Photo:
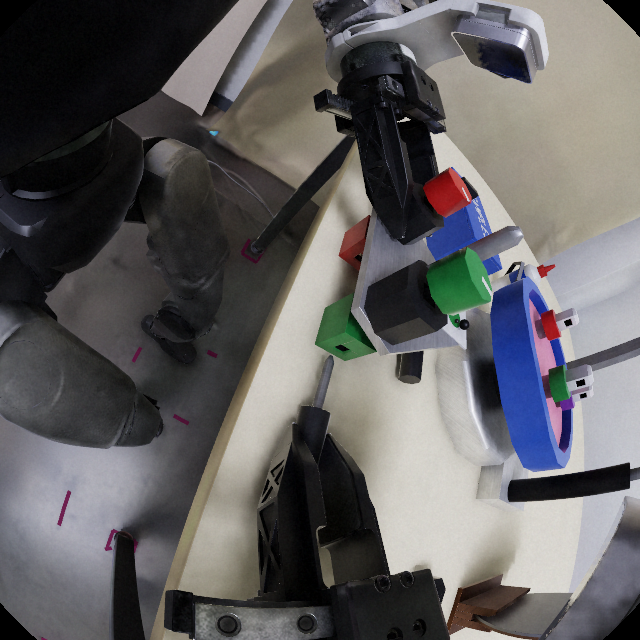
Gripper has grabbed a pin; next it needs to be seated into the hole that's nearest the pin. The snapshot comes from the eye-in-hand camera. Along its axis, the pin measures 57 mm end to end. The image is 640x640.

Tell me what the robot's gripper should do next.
Shift the pin 4.5 mm right and 1.3 mm away from the camera. Then slide it straight in.
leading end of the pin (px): (331, 355)
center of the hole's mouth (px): (341, 348)
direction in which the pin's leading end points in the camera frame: [0.25, -0.83, 0.49]
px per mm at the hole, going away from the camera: 0.8
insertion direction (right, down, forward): [0.25, -0.83, 0.51]
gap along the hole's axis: 5.7 mm
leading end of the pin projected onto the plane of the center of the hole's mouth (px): (333, 345)
